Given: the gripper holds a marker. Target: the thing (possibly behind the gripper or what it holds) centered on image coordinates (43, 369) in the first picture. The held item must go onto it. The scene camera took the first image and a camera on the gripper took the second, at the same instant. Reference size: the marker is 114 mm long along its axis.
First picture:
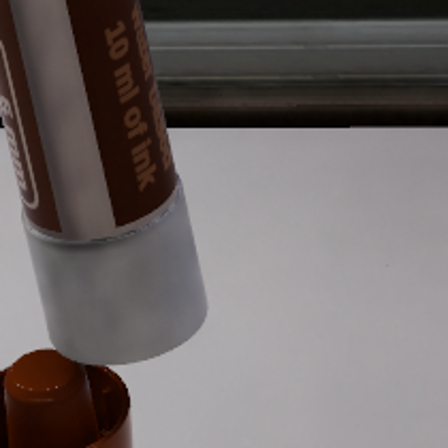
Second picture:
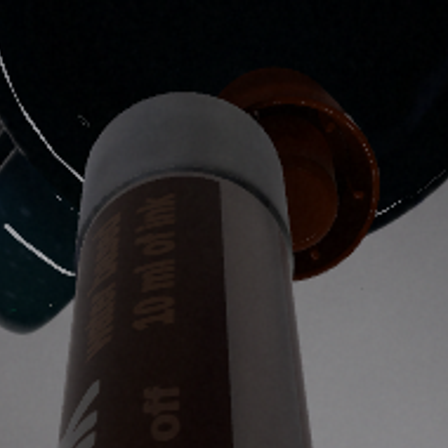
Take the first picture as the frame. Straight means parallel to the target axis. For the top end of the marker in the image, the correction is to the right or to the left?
right
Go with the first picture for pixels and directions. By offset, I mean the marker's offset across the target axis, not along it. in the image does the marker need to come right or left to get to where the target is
left
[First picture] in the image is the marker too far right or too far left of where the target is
too far right
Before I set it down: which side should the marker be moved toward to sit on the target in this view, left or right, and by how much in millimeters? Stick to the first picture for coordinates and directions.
Left, 10.0 millimeters
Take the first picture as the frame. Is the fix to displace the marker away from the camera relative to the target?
No
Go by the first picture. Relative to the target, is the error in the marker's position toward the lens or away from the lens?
Away from the lens
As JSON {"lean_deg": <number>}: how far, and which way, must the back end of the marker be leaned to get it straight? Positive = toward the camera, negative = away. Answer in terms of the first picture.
{"lean_deg": 8}
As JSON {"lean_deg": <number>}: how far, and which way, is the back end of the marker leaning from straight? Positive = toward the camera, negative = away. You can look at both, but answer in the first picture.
{"lean_deg": -8}
